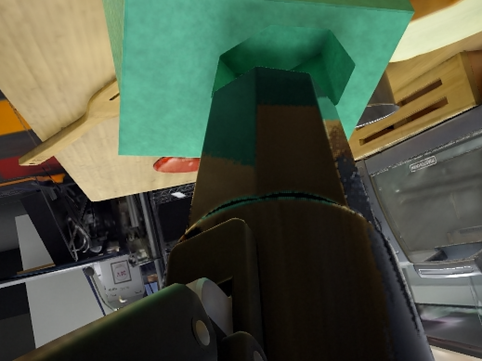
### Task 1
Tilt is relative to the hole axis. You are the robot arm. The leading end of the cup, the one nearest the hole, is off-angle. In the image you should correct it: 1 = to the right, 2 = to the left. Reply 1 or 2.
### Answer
2
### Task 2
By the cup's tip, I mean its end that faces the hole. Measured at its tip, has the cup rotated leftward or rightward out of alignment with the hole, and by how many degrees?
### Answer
Rightward, 4.4°
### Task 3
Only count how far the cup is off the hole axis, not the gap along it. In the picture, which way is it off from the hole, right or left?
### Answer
left
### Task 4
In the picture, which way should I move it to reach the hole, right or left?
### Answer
right
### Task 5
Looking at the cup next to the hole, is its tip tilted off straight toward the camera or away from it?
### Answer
Its tip is tilted off away from the camera.
